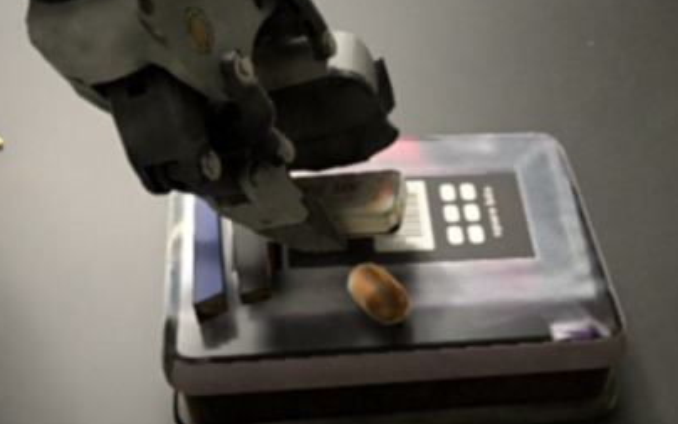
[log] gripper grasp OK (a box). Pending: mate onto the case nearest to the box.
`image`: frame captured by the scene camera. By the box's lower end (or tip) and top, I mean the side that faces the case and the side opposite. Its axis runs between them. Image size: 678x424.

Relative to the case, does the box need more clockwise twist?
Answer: No.
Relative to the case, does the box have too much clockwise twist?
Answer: Yes.
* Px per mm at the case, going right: 2.6
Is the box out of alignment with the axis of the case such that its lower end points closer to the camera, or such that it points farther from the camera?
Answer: Closer
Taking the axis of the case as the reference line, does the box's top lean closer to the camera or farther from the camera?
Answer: Farther
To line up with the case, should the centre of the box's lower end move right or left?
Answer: Right
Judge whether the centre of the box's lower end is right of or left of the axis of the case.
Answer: Left
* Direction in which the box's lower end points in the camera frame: [0.17, 0.64, 0.75]
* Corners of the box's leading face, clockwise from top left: [275, 197], [411, 188], [400, 236], [258, 244]
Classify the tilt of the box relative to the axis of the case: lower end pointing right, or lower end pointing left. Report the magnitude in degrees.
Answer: 13.7° right
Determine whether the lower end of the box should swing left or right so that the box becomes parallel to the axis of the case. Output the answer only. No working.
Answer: Left
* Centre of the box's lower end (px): [335, 216]
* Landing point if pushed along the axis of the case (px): [336, 232]
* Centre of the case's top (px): [390, 233]
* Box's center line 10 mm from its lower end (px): [327, 196]
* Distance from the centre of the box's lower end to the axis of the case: 20 mm
